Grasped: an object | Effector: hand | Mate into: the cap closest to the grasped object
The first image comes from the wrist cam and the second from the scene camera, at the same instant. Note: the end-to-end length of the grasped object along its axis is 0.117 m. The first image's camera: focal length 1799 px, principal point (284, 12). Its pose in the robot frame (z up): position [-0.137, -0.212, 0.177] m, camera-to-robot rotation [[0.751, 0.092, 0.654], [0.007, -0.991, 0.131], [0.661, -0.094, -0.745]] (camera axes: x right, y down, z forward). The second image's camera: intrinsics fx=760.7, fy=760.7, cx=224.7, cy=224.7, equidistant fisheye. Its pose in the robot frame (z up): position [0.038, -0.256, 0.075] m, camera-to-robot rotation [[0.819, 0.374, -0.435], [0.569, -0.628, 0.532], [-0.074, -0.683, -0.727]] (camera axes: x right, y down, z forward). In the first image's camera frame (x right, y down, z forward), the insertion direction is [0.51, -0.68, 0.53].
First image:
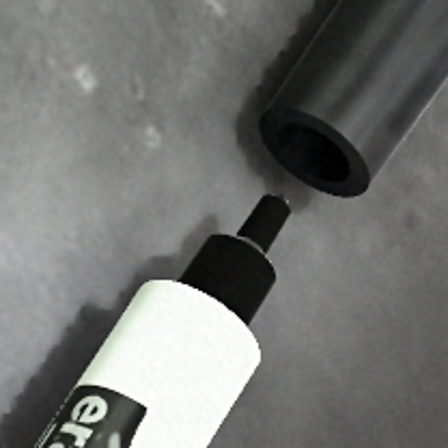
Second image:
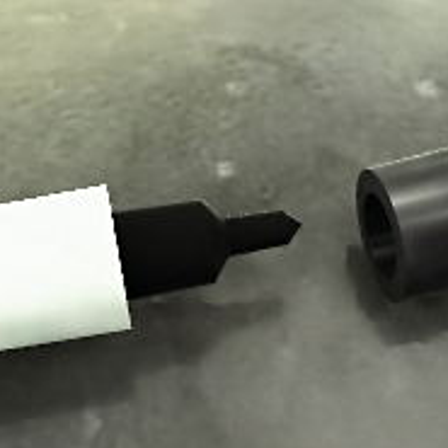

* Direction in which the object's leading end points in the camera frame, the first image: [0.47, -0.67, 0.58]
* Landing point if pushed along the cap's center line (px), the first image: (320, 141)
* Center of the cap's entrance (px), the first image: (313, 153)
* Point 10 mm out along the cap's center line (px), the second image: (298, 256)
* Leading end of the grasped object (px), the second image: (301, 224)
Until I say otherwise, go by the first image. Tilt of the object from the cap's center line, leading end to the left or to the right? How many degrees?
2° left
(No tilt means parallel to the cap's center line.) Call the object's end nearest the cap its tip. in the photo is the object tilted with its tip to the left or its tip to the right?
left
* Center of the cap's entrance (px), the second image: (379, 236)
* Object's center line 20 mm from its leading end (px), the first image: (202, 320)
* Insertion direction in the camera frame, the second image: [0.97, -0.22, 0.10]
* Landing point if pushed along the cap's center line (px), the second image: (375, 207)
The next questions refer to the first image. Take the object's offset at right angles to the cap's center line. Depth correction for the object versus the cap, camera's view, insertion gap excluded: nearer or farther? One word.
farther
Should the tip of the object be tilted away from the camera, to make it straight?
No
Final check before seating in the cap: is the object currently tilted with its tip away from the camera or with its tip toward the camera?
It is tilted with its tip 4° away from the camera.
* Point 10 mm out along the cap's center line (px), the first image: (272, 211)
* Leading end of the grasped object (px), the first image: (283, 193)
